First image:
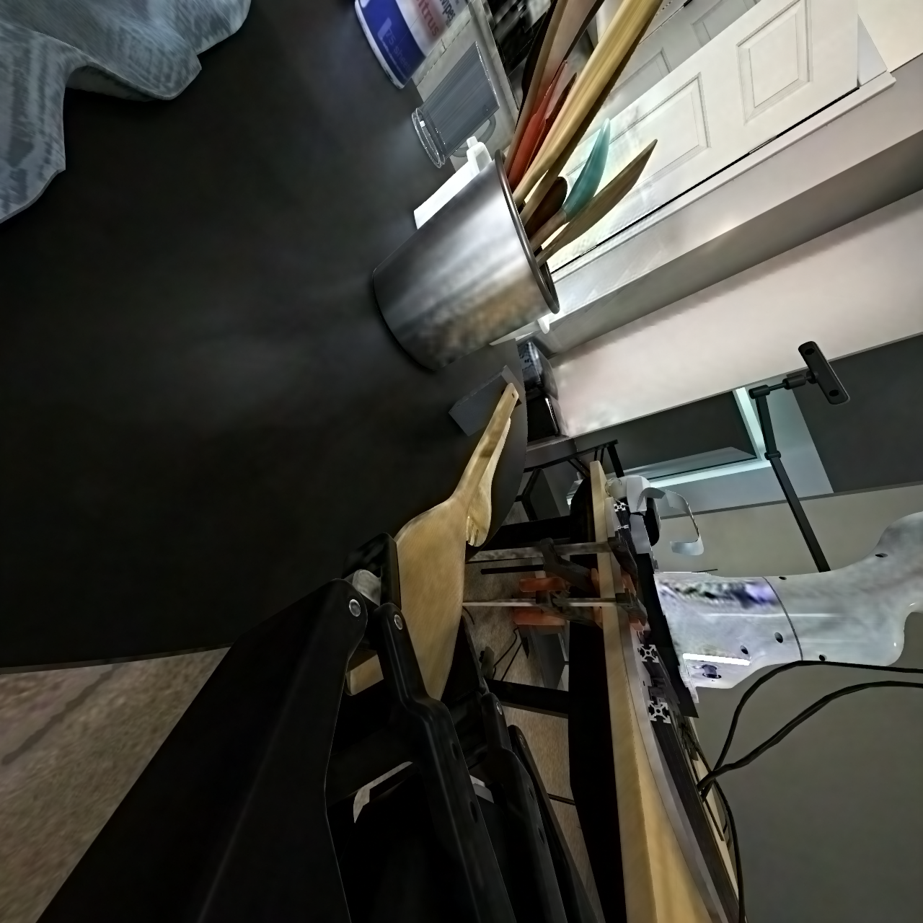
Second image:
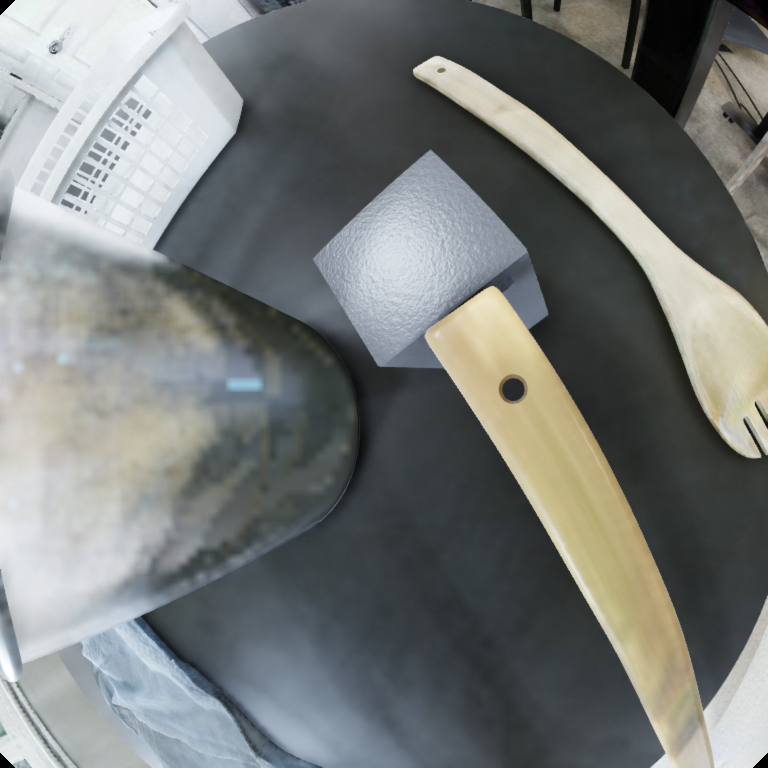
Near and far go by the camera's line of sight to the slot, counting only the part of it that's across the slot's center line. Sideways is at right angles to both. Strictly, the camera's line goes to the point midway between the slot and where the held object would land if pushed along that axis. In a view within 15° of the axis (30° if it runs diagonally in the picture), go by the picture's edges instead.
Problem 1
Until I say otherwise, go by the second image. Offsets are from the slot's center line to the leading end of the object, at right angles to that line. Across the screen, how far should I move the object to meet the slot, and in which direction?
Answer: 5 mm to the right
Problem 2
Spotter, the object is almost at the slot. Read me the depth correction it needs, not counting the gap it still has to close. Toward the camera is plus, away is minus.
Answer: -10 mm
